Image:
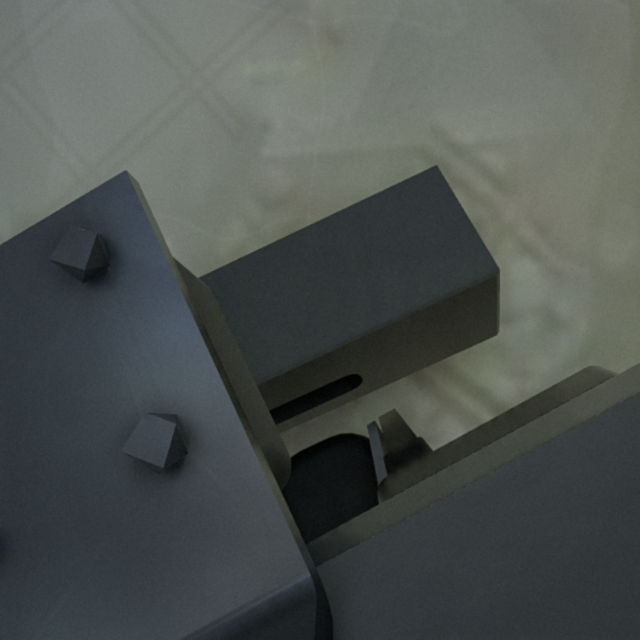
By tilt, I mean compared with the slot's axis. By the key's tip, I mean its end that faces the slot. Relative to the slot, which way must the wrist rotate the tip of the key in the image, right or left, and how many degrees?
Right, 2.3 degrees
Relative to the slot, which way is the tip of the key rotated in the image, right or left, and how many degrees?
Left, 2.3 degrees
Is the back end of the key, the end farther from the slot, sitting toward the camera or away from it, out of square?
Away from it
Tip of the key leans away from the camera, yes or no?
No
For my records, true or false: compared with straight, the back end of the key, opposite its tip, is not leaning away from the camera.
False
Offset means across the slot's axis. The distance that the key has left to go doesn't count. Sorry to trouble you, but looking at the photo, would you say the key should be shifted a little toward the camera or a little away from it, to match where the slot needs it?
toward
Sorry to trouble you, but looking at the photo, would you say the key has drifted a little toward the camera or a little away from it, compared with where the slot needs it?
away
